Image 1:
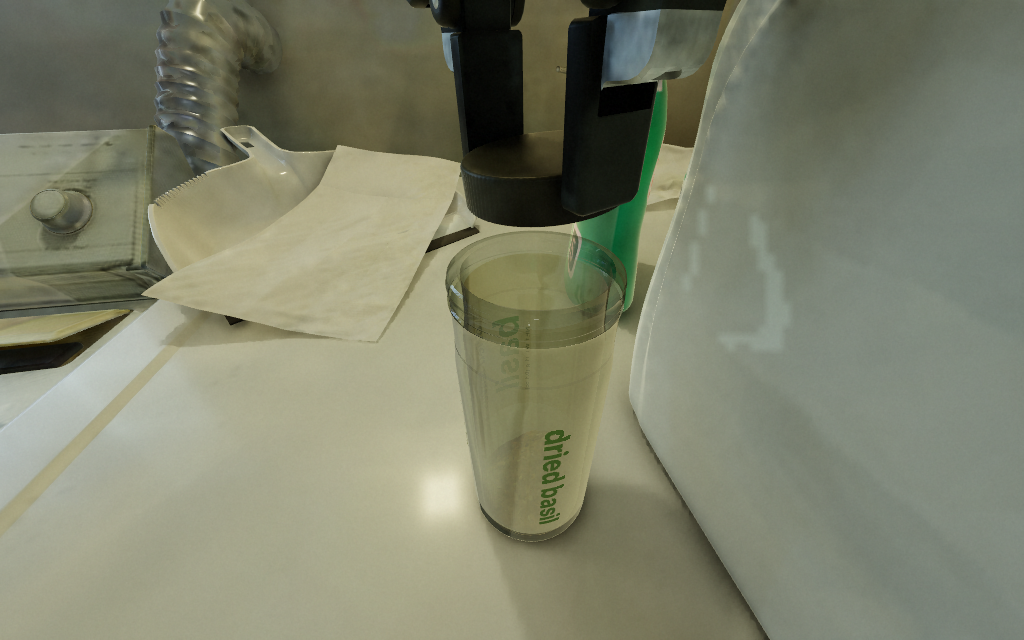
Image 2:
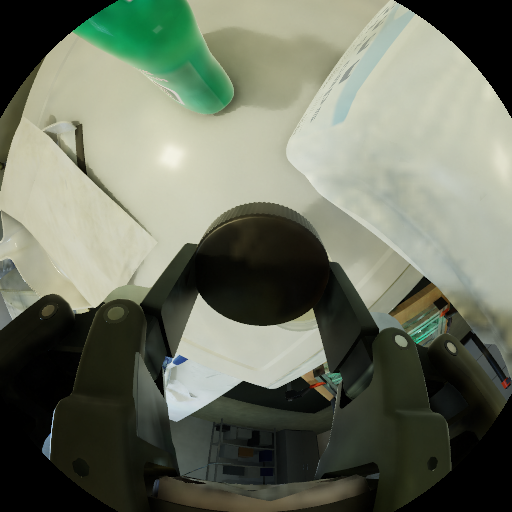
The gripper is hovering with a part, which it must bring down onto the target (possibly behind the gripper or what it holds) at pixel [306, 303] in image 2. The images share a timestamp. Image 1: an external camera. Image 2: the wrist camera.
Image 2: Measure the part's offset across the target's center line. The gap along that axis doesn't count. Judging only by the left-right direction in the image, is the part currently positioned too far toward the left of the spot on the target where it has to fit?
Yes
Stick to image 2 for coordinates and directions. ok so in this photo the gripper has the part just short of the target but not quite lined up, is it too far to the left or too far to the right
too far to the left
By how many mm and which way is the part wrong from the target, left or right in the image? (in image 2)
16.7 mm left
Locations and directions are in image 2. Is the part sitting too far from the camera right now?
No
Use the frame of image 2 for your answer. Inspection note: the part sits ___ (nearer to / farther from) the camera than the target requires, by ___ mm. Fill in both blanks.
Nearer to, 31.9 mm
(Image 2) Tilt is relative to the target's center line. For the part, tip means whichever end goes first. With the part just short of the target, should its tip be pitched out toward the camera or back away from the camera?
Back away from the camera
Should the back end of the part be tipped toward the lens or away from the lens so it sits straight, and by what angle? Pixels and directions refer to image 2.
Toward the lens, 5°
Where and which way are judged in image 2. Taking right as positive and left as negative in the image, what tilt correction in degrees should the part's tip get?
-3°
